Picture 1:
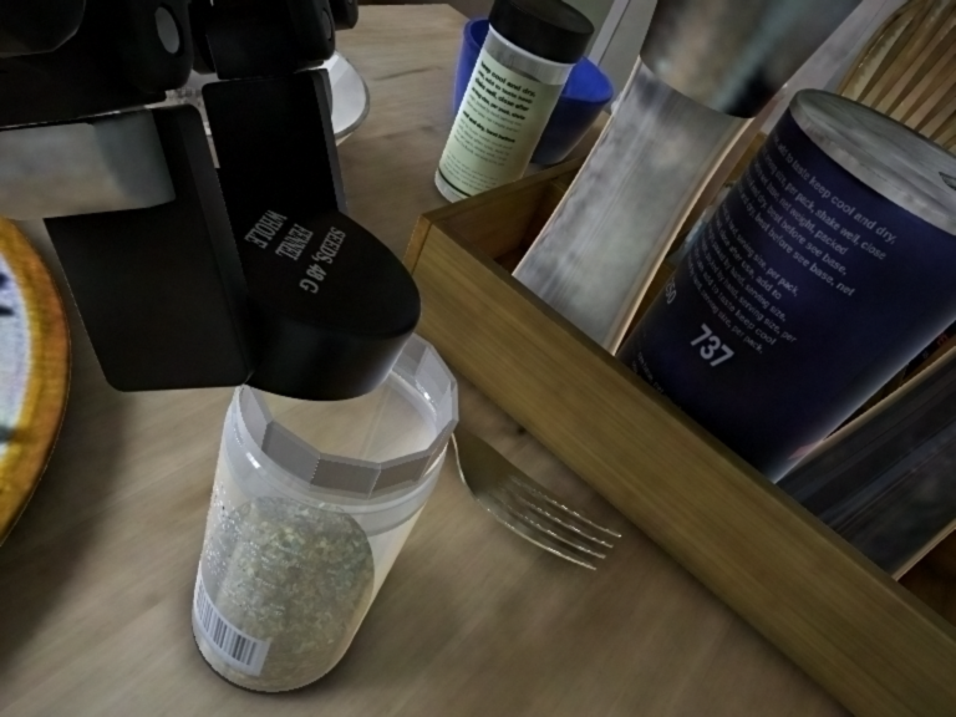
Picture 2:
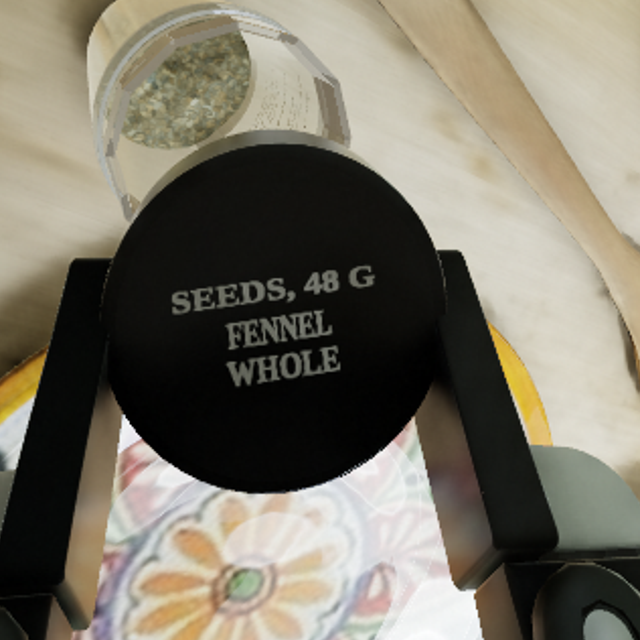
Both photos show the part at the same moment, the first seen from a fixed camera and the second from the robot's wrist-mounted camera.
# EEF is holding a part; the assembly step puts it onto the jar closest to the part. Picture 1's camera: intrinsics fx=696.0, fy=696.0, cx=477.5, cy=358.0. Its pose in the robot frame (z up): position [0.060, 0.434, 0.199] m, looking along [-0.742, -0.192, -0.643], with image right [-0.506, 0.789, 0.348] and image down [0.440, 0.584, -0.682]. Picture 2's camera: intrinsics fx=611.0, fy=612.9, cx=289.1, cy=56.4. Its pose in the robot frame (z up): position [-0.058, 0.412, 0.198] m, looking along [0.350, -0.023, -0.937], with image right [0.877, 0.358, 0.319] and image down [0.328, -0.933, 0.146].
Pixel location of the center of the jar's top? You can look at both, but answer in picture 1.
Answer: [358, 379]
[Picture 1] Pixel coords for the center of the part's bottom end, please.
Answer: [270, 307]
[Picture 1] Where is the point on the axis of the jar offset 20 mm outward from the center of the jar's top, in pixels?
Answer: [386, 303]
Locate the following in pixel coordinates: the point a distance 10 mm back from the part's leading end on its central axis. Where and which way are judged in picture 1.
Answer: [292, 262]
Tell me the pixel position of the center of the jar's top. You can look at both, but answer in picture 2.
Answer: [236, 147]
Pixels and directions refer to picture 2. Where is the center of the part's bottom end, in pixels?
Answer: [271, 282]
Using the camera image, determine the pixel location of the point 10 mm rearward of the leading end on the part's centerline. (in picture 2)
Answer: [276, 309]
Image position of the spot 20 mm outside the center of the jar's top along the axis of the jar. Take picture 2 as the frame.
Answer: [271, 189]
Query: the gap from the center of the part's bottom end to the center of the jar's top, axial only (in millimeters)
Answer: 11.2 mm
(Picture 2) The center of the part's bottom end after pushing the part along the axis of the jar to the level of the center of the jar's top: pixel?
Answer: [252, 250]
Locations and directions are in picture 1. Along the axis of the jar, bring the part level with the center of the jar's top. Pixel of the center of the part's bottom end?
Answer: [261, 351]
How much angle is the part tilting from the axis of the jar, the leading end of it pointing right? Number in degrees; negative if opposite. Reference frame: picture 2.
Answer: 13
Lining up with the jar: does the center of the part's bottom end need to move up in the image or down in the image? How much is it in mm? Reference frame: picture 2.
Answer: up, 18.5 mm
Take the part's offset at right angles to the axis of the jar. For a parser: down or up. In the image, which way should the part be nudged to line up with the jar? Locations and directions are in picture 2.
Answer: up
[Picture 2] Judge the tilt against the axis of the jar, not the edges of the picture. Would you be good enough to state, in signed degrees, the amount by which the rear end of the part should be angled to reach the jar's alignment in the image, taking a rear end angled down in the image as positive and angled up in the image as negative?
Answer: +8°
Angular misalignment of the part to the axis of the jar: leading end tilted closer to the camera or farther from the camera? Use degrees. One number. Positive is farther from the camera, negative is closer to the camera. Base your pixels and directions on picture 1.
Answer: -12
